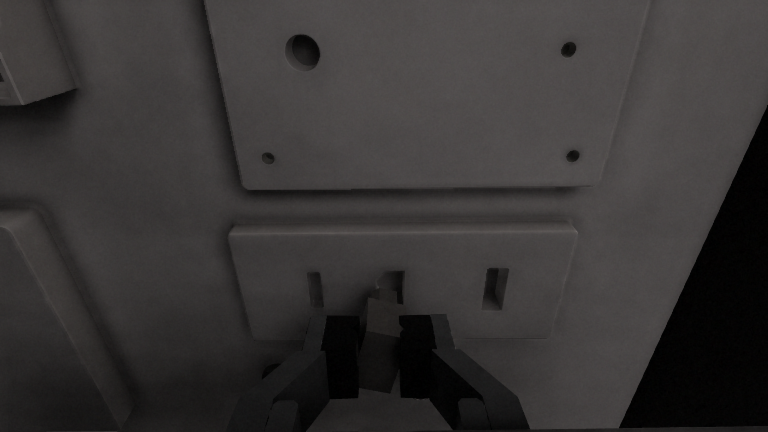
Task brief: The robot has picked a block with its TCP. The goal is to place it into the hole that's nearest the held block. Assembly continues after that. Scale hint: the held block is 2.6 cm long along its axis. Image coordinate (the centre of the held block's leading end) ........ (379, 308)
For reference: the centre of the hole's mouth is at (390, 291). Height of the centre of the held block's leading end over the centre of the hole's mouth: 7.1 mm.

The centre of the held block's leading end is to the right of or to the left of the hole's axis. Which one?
left
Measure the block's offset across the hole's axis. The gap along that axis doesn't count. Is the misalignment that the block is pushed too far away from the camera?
Yes
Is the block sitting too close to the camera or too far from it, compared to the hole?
Too far
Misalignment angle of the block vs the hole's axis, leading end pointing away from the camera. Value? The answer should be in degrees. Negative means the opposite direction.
+6.2
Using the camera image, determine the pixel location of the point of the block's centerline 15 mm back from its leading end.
(378, 337)
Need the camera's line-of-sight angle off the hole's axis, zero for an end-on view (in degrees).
40.3
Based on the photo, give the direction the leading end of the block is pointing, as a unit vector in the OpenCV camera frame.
[-0.01, -0.40, 0.92]
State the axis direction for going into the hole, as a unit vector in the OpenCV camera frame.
[0.00, -0.49, 0.87]
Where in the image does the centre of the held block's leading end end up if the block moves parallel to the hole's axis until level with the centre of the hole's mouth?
(379, 294)
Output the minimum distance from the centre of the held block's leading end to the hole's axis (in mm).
4.3
